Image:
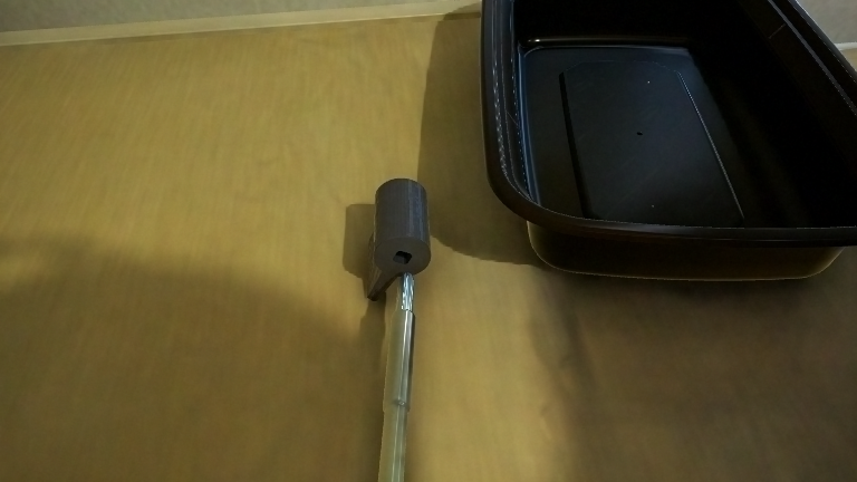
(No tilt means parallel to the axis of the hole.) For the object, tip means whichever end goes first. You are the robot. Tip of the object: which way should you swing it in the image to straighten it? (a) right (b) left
b
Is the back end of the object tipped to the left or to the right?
left
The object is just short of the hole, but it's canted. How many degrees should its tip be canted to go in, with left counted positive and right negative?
+4°
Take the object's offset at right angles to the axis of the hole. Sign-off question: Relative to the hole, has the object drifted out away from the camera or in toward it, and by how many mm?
Out away from the camera, 4.5 mm
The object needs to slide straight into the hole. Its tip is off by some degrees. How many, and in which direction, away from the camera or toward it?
5 degrees, away from the camera.
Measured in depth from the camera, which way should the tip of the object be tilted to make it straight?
Toward the camera
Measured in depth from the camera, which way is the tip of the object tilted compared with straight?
Away from the camera
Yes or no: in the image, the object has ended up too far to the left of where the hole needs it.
No
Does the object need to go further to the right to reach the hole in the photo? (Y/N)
N
